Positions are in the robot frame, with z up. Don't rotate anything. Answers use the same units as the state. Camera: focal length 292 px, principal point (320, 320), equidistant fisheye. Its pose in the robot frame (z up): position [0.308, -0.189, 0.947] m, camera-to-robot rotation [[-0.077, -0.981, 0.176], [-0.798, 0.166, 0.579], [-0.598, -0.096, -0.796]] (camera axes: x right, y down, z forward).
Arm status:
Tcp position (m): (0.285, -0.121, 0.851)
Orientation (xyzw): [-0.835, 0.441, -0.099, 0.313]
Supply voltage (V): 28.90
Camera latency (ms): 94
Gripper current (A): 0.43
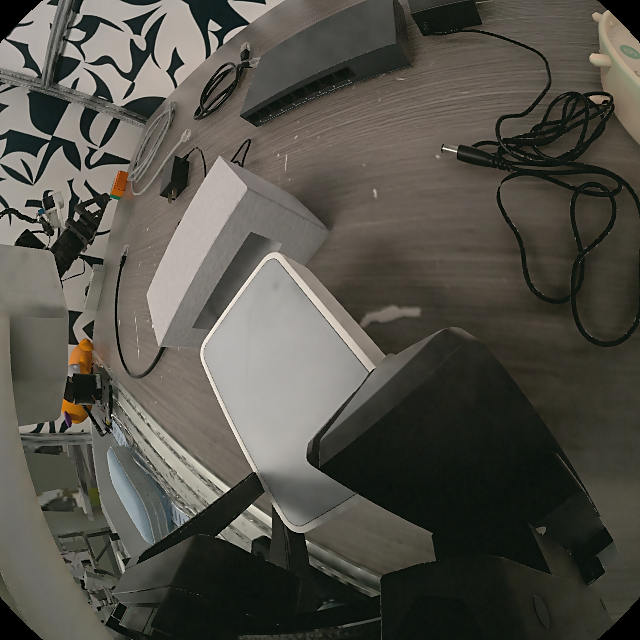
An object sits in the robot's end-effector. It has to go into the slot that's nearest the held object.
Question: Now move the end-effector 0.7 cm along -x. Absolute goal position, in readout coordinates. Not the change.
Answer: (0.278, -0.121, 0.851)
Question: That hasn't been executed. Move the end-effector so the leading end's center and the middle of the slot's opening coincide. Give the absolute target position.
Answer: (0.301, -0.102, 0.844)
